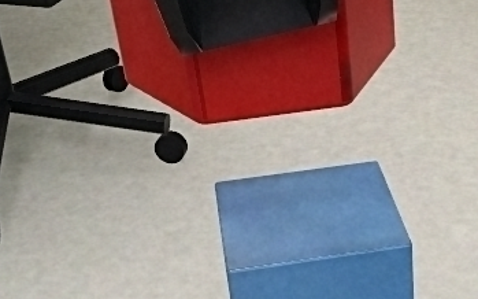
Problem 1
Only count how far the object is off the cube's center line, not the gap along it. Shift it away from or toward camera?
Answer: Toward

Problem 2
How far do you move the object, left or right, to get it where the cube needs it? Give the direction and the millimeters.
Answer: 5 mm right

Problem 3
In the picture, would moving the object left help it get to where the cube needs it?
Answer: No
